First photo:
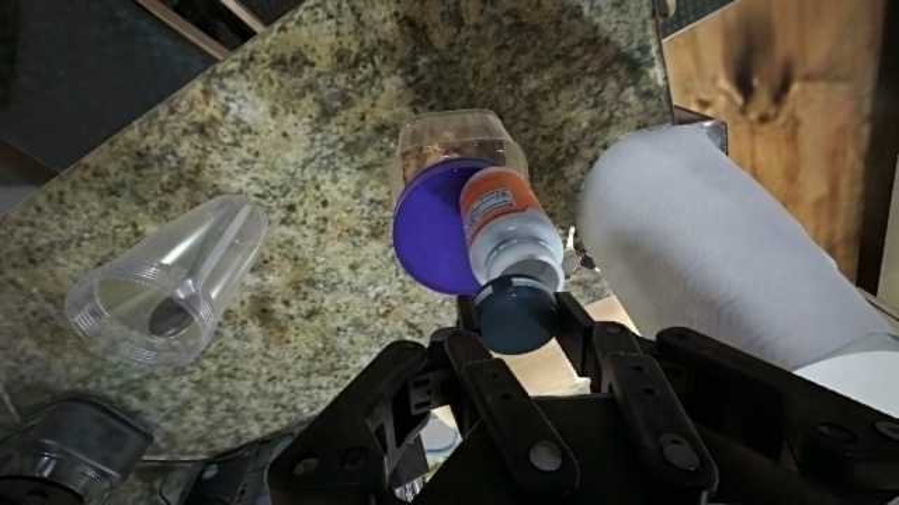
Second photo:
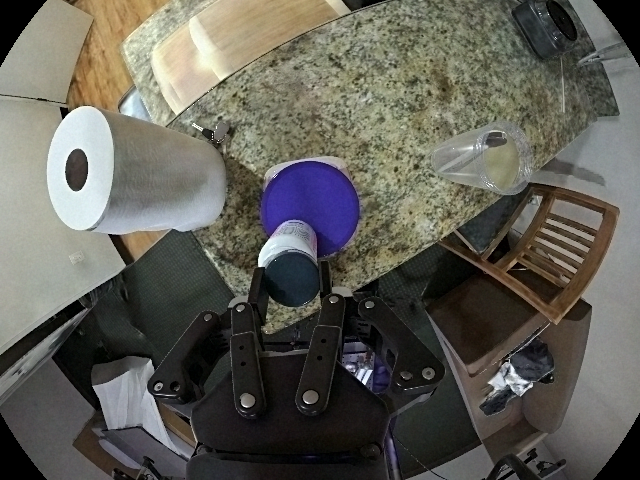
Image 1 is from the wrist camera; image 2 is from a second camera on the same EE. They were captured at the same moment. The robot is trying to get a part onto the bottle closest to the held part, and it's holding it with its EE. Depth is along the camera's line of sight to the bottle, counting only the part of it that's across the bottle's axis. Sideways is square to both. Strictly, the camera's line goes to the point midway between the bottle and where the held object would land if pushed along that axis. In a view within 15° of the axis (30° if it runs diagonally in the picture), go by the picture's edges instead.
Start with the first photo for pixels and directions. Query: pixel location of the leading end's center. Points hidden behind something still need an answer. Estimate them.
(511, 305)
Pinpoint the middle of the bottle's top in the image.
(527, 285)
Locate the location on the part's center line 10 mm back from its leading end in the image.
(515, 321)
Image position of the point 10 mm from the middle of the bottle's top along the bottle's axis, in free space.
(532, 298)
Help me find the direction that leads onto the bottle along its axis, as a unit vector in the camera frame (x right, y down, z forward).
[-0.05, -0.53, 0.85]
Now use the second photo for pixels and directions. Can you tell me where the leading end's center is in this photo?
(293, 275)
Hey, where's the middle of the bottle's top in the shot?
(283, 275)
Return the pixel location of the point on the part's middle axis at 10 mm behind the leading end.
(292, 280)
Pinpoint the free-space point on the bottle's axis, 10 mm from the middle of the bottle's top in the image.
(281, 280)
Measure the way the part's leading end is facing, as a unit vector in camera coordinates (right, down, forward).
[-0.02, -0.20, 0.98]
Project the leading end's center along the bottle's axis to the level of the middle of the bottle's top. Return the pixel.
(294, 270)
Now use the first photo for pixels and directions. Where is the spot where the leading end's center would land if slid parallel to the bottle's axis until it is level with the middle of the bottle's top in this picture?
(507, 292)
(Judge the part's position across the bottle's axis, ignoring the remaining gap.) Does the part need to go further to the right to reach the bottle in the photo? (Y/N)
Y
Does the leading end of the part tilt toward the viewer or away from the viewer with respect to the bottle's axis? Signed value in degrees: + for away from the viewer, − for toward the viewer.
-2
